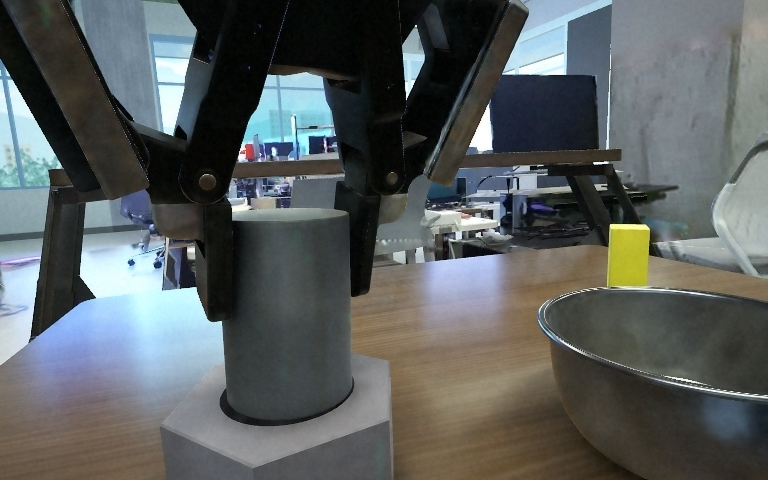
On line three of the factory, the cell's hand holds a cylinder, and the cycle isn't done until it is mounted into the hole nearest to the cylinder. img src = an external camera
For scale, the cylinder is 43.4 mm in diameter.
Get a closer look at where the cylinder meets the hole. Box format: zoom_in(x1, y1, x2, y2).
zoom_in(130, 160, 450, 480)
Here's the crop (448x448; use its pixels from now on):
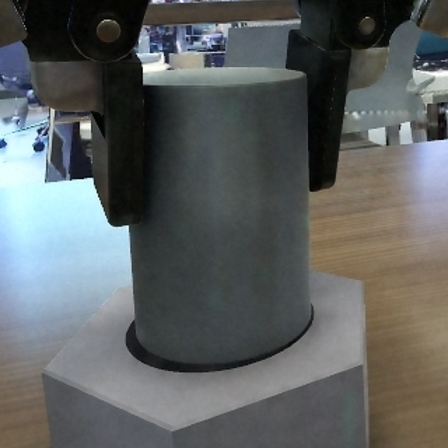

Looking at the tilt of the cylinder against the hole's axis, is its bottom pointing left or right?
Left

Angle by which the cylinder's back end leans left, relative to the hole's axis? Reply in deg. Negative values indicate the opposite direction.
-1.8
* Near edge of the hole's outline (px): [226, 369]

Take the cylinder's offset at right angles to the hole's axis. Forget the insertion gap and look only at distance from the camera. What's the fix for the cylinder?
Move it away from the camera.
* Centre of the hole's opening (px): [222, 319]
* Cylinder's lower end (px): [226, 317]
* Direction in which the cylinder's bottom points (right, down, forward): [0.01, 0.99, 0.16]

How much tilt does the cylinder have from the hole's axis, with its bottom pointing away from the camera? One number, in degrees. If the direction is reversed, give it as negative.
0.5

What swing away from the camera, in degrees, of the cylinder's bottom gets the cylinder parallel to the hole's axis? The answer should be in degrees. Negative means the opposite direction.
-0.5
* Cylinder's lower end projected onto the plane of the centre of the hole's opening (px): [226, 323]
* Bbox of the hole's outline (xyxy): [125, 280, 314, 372]
